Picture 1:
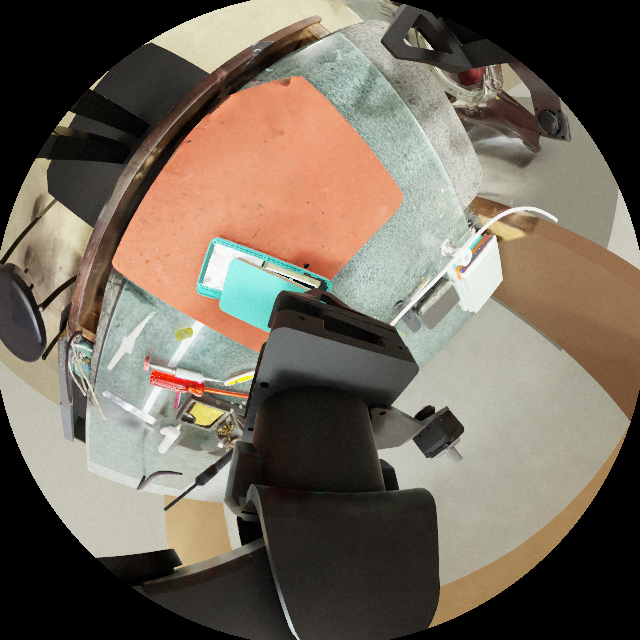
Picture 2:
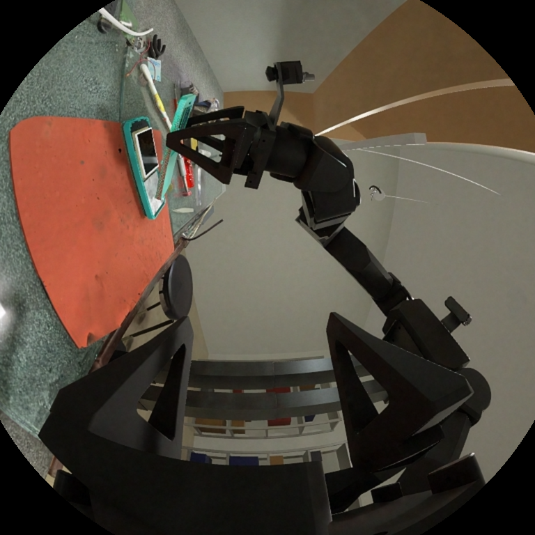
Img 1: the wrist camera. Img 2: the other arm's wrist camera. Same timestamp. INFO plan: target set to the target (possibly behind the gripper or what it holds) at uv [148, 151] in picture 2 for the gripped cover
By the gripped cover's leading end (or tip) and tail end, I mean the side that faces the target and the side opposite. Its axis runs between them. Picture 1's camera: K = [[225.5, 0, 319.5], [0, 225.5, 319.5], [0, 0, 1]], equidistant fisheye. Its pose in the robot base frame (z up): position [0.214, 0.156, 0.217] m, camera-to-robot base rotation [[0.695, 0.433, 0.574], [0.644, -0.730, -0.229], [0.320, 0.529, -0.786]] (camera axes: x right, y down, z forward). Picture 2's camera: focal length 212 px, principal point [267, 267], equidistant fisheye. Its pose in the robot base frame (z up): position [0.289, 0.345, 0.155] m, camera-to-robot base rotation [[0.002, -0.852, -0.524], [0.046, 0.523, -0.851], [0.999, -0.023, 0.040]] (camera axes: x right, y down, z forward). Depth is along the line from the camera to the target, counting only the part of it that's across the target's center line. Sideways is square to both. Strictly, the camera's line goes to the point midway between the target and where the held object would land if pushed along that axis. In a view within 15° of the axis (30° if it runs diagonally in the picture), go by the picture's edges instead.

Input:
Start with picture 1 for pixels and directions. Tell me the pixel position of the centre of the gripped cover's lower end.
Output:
[290, 308]

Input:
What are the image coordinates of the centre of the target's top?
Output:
[284, 295]

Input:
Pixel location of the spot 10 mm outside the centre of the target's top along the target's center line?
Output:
[286, 300]

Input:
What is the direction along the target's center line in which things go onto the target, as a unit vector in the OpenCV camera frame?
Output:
[-0.32, -0.53, 0.79]

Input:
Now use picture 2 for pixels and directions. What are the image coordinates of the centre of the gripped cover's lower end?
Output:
[168, 147]

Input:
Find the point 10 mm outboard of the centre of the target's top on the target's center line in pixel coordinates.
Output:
[155, 149]

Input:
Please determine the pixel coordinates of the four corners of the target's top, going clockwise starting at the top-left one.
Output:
[136, 133], [151, 127], [159, 166], [146, 178]

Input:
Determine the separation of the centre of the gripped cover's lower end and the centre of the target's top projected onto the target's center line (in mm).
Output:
26.9 mm

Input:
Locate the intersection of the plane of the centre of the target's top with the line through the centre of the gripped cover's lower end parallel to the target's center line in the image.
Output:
[148, 151]

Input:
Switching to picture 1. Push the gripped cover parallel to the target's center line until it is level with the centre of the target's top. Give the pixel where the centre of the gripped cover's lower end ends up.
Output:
[284, 294]

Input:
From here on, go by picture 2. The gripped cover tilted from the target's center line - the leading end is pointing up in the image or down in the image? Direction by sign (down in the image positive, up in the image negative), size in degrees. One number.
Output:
-22.8

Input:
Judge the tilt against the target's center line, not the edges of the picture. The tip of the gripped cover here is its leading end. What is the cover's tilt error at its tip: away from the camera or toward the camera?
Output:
The tip is off by 11.0° toward the camera.

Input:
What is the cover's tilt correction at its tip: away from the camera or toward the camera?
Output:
The tip needs 11.0° away from the camera.

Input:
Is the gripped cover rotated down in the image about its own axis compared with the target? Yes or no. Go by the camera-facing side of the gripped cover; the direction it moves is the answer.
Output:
Yes

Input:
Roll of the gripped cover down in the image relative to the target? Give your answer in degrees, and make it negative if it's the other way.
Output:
3.9

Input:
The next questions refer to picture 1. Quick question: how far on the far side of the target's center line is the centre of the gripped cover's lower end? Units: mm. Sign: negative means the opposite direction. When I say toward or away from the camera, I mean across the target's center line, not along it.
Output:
-0.5

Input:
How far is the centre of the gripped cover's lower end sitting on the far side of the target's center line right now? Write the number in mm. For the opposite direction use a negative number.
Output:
-0.5
